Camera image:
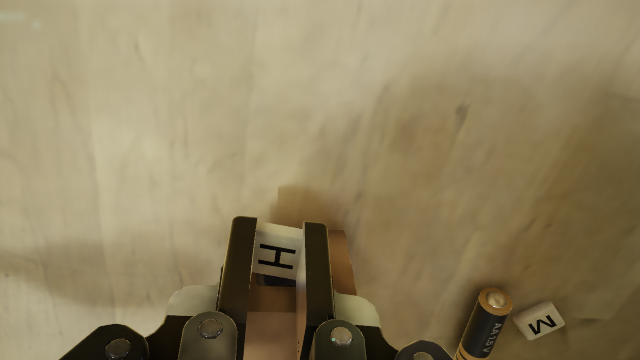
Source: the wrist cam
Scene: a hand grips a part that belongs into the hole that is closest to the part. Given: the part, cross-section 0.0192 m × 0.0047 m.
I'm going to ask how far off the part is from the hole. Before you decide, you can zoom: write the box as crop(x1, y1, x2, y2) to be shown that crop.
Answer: crop(180, 140, 370, 330)
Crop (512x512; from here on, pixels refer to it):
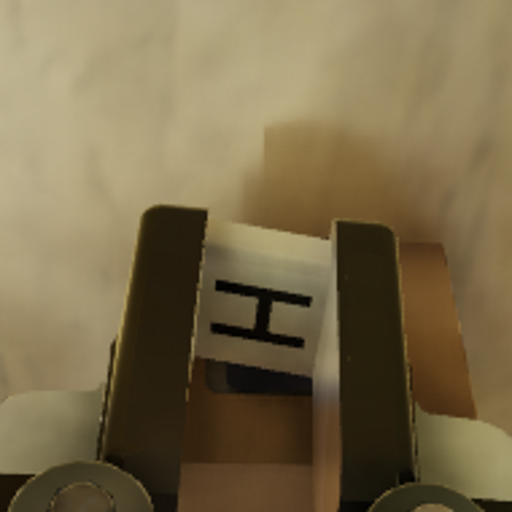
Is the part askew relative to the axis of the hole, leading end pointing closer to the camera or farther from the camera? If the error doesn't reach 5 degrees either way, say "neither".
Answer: neither
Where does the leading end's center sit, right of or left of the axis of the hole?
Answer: left
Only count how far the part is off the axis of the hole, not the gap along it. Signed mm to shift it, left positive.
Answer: -7 mm
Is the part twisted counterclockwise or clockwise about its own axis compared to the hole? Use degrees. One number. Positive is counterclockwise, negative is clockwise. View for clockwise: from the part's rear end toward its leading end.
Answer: -11
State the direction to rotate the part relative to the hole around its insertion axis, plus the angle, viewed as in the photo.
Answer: counterclockwise, 11°
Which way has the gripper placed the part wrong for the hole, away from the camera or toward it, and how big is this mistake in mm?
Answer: Toward the camera, 1 mm.
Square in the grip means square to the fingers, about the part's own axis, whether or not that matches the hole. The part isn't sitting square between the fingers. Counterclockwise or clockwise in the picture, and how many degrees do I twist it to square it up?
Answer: Counterclockwise, 8°
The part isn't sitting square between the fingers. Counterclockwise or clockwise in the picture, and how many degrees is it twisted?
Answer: Clockwise, 8°
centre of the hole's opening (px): (308, 372)
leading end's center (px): (254, 355)
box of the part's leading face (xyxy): [173, 328, 333, 384]
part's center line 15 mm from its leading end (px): (266, 268)
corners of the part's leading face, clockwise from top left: (182, 328), (333, 355), (328, 384), (173, 356)
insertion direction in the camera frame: [-0.15, 0.80, 0.58]
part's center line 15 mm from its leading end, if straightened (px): (267, 266)
